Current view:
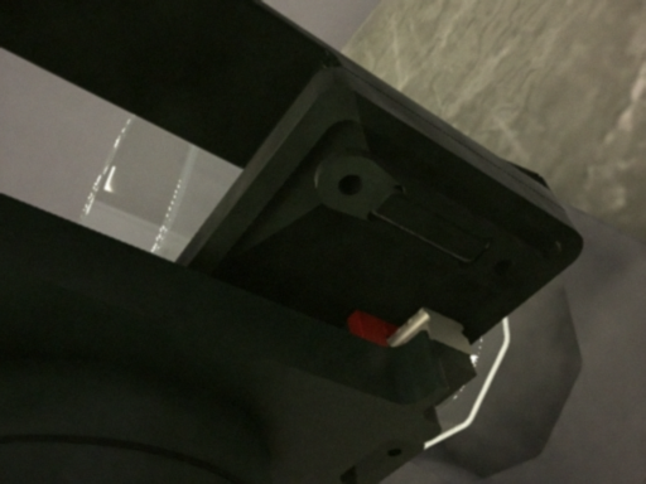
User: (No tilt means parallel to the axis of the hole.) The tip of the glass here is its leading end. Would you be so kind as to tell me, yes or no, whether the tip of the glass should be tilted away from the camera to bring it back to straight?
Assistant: Yes
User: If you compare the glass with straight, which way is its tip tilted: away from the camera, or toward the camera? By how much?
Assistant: Toward the camera, 10 degrees
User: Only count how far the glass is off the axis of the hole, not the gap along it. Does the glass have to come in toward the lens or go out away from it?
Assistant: in
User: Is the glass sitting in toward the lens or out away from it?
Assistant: out
